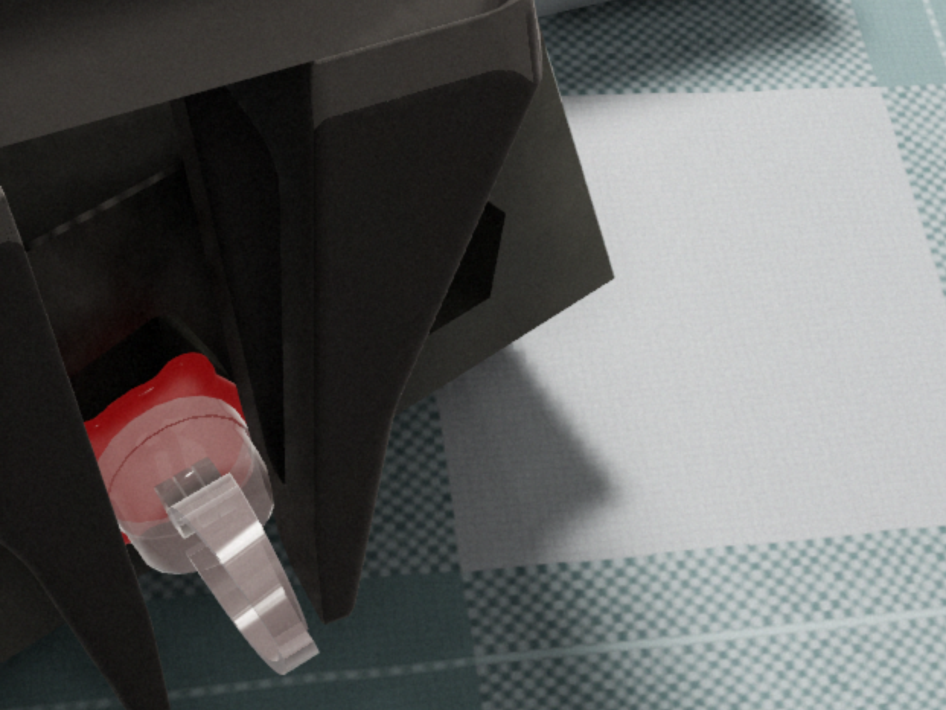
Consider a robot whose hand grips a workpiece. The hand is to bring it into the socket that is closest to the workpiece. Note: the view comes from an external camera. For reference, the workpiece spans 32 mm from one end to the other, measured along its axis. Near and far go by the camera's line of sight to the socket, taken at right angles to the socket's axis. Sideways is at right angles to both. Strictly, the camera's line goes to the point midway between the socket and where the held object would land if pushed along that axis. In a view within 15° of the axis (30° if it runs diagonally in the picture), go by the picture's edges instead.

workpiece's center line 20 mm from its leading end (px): (239, 564)
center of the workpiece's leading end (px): (154, 441)
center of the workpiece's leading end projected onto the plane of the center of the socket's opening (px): (141, 428)
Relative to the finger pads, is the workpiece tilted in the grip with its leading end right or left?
left
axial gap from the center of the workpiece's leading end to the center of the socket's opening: 3.3 mm
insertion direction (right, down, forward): [-0.62, -0.32, 0.72]
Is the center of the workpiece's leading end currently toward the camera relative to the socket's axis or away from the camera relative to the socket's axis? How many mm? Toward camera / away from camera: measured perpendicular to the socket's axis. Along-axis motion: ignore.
toward, 0.1 mm
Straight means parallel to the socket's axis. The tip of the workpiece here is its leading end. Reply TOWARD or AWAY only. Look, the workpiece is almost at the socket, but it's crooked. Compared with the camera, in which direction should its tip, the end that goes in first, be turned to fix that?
AWAY
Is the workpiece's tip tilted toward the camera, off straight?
Yes.
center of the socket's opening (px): (144, 427)
